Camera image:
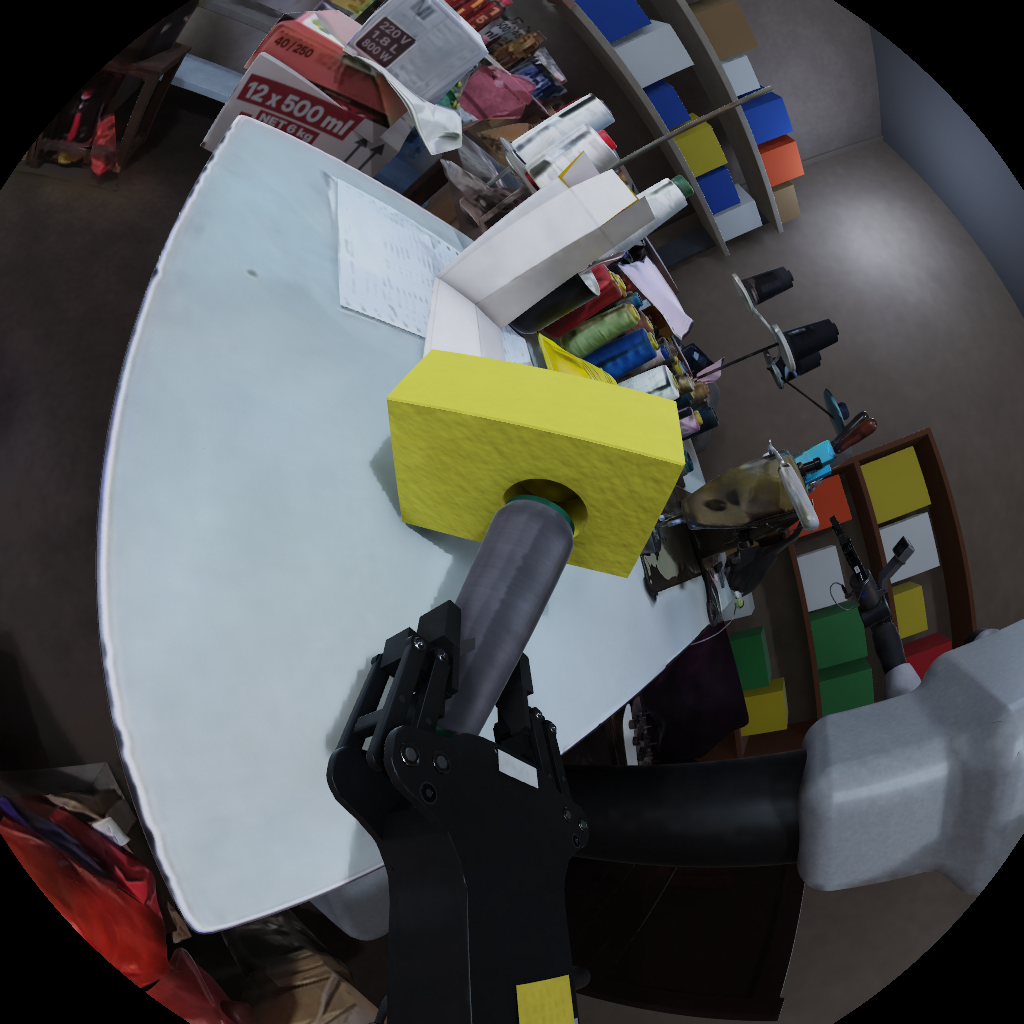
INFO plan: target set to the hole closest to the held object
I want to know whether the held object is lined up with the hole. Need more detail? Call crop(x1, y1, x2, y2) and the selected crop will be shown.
crop(370, 440, 790, 860)
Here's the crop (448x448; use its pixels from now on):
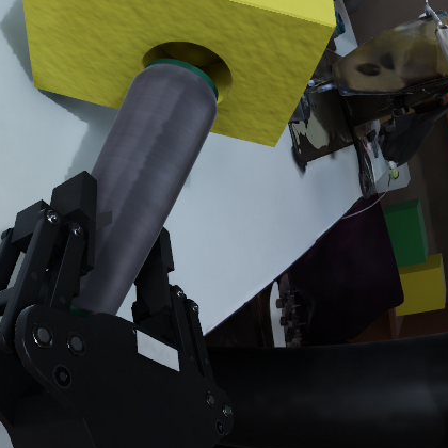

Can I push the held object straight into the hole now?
No. Tilt the held object's rear end 8° right and 7° toward the camera, pivoting on its leading end. Move the held object 1 mm right. Then push it straight in.

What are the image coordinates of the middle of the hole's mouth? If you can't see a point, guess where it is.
[185, 77]

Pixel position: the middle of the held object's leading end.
[180, 86]

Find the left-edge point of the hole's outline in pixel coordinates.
[140, 65]

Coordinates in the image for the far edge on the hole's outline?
[177, 106]

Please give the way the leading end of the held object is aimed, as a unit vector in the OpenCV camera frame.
[0.38, -0.73, 0.56]

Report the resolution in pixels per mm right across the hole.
2.3

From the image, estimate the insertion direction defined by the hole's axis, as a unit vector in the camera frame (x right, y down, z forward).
[0.23, -0.70, 0.68]

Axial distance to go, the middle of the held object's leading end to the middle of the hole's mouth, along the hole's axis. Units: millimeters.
6 mm

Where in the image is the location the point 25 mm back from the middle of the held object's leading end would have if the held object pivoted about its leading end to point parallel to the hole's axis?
[168, 131]

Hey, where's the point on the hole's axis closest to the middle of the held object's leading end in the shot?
[182, 87]

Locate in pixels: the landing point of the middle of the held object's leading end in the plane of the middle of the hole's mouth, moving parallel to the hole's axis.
[182, 76]

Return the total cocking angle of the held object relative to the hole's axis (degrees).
11
